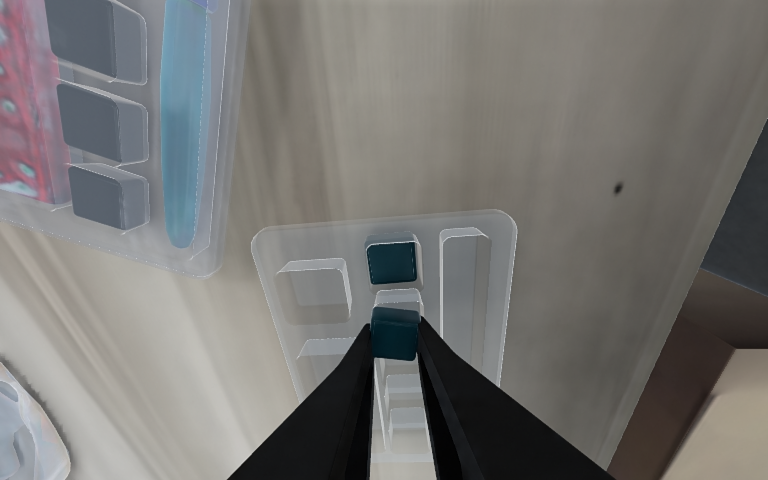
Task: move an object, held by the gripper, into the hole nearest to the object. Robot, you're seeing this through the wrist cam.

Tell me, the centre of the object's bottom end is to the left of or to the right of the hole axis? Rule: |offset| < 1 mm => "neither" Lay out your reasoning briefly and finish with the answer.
Leading end at (393,325), hole at (399,324)
Gap along the axis ≈ 0.7 mm
Pushed straight in, it lands at (393,324)
Its miss has a component of 5.7 px to the left
Scale that way ≈ 2.26 px/mm
Offset = 5.7 / 2.26 = 2.5 mm
Answer: Left

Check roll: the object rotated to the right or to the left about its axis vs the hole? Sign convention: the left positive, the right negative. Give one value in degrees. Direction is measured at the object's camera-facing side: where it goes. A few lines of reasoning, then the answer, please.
Across its leading end, its midline runs from (371,323) to (416,328)
Matched to the hole, that would run from (371,326) to (416,324)
So it's rolled about 11° to the right
Answer: -11

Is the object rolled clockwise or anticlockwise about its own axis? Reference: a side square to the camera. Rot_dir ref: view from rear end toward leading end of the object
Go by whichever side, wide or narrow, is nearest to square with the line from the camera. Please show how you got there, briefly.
Across its leading end, its midline runs from (371,323) to (416,328)
Square to the camera, that would run from (371,325) to (416,325)
So it's rolled about 7° clockwise
Answer: Clockwise

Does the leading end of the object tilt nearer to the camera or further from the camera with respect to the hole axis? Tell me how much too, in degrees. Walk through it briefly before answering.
If it were straight, the object would be seen about 41° from end-on
It's seen about 39° from end-on
Its rear end leans 41 - 39 = 2° nearer to the camera, so its leading end points further from the camera
Answer: Further, 2°

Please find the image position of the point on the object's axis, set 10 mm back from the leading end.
(394,342)

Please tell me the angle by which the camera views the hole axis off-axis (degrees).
41°

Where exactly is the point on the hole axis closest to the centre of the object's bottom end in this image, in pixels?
(399,325)

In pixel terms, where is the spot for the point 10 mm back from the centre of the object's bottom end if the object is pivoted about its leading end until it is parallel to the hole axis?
(394,342)
